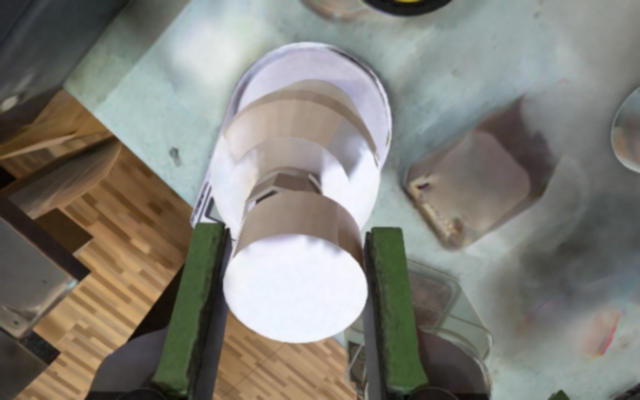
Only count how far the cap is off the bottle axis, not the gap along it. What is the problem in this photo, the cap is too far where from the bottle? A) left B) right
B
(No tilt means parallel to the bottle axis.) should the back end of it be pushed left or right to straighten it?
left
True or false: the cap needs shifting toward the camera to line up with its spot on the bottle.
False
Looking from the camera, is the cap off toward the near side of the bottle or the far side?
Near side
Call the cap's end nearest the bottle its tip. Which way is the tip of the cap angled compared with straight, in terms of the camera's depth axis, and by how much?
Toward the camera, 11°
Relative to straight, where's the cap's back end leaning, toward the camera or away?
It's leaning away from the camera.
